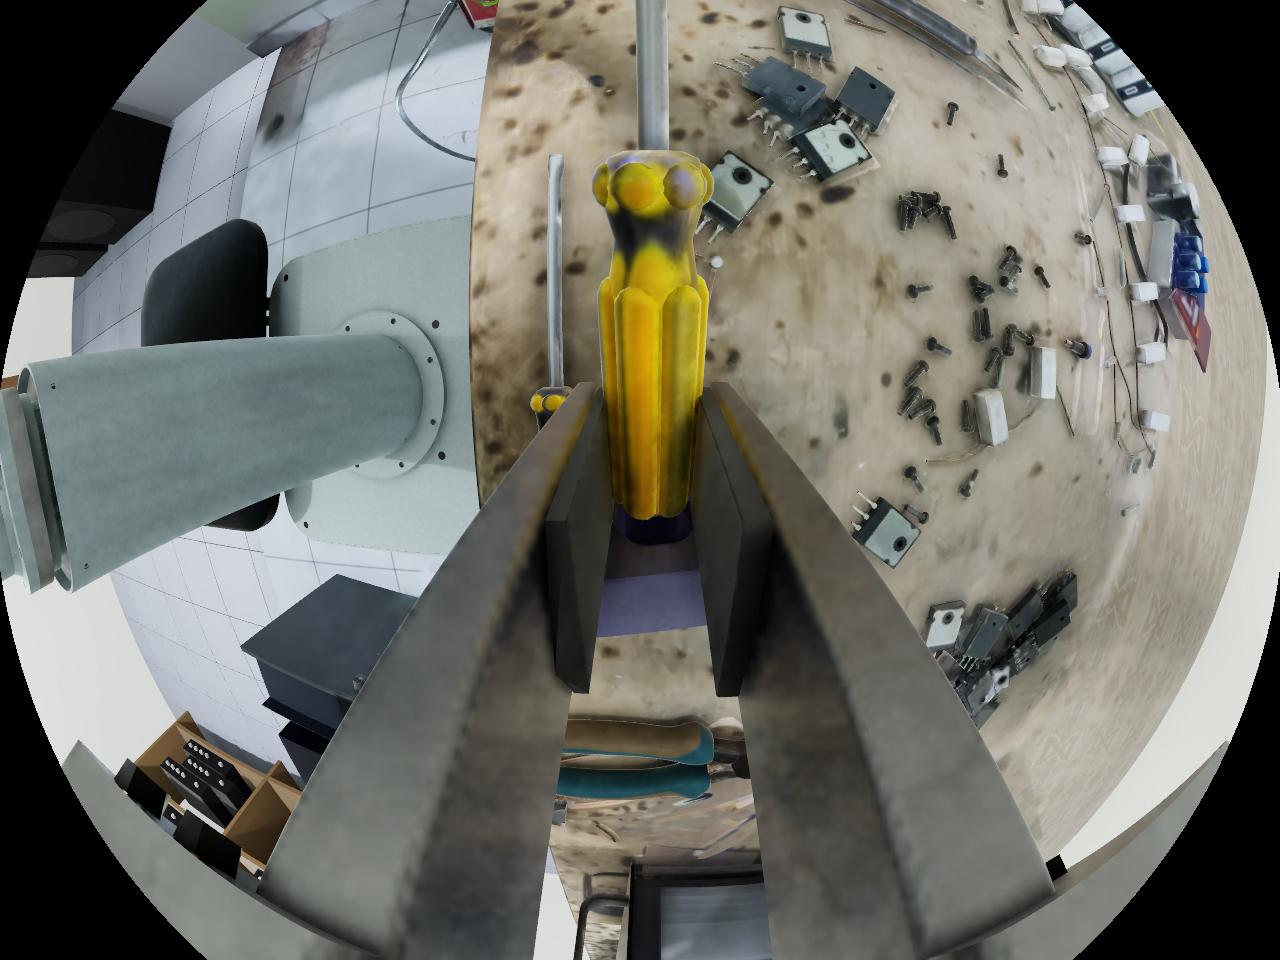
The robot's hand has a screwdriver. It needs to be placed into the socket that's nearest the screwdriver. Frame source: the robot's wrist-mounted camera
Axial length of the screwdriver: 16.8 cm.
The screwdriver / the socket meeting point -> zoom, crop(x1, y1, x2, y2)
crop(480, 100, 990, 610)
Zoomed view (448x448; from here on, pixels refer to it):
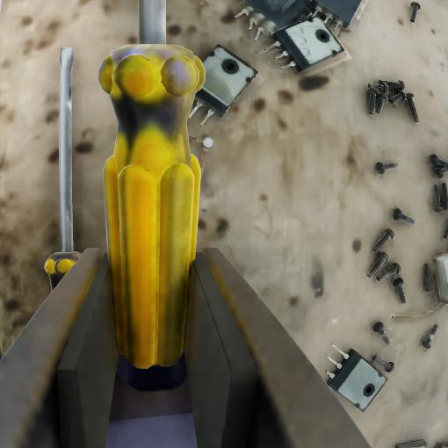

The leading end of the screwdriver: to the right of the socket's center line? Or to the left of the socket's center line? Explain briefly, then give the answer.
Leading end at (151, 350), socket at (153, 365)
Gap along the axis ≈ 3.7 mm
Pushed straight in, it lands at (151, 360)
Its miss has a component of 2.6 px to the left
Scale that way ≈ 3.84 px/mm
Offset = 2.6 / 3.84 = 0.7 mm
=> left

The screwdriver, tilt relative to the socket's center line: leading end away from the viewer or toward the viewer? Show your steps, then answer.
Leading end at (151, 350)
50 mm back along its center line: (152, 152)
If it were straight, that would be at (148, 148)
The difference has a component of 3.3 px toward the viewer
At about 0.82 px/mm, that's 3.3 / 0.82 = 4.0 mm
Its rear end leans asin(4.0 / 50) = 5° that way, so its leading end points away from the viewer
=> away

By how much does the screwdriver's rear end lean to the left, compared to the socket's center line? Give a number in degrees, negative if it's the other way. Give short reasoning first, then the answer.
Leading end at (151, 350)
50 mm back along its center line: (152, 152)
If it were straight, that would be at (148, 148)
The difference has a component of 3.7 px to the right
At about 5.23 px/mm, that's 3.7 / 5.23 = 0.7 mm
Its rear end leans asin(0.7 / 50) = 1° that way, so its leading end points to the left
=> -1

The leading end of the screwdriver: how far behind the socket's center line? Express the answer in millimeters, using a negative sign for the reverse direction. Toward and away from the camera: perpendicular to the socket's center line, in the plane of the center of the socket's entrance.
1.7

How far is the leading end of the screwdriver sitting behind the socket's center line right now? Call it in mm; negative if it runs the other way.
1.7
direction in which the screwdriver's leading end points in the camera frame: [0.01, 0.76, 0.65]
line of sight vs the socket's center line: 49°
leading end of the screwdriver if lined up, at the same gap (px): (153, 354)
